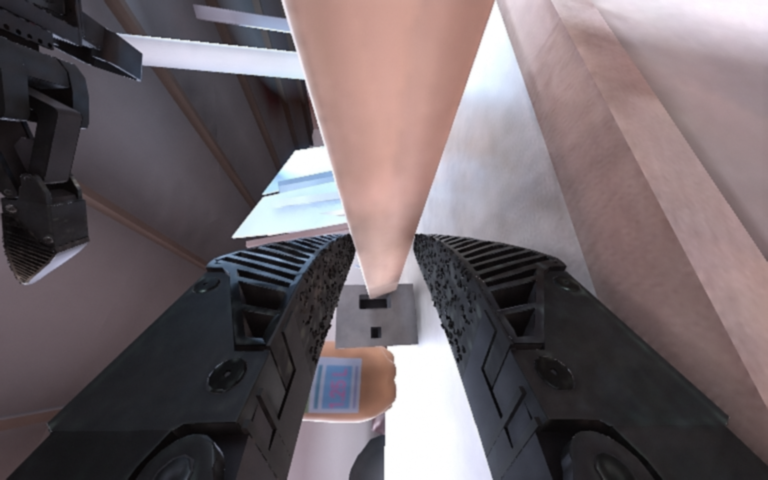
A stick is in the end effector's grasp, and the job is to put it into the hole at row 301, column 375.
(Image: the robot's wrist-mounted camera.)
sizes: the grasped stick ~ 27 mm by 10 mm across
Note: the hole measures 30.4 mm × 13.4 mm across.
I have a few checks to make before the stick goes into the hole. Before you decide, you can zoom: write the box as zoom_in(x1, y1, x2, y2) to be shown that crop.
zoom_in(340, 250, 440, 350)
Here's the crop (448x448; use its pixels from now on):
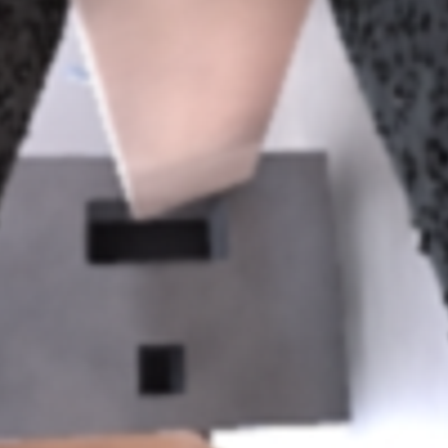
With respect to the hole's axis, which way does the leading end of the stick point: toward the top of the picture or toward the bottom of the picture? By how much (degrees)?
up, 1°
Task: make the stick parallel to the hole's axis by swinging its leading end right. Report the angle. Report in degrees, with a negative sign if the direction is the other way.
-6
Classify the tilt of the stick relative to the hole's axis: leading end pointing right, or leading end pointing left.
right
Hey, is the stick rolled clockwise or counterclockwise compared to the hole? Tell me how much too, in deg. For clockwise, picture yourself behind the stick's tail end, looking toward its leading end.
counterclockwise, 18°
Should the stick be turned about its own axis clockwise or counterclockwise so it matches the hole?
clockwise
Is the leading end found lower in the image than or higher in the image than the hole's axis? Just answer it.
higher
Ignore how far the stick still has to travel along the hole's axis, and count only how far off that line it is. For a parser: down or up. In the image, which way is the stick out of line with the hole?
up
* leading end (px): [187, 177]
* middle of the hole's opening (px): [157, 229]
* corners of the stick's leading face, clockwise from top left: [120, 176], [237, 134], [253, 177], [135, 221]
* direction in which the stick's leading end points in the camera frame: [-0.01, 0.38, 0.92]
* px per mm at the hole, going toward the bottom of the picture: 4.8
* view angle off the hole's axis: 9°
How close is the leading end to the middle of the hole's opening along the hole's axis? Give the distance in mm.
Hard to tell when looking along the axis: about 0 to 21 mm. A side view would settle it.
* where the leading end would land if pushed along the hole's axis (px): [185, 179]
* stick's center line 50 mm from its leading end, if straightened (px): [217, 120]
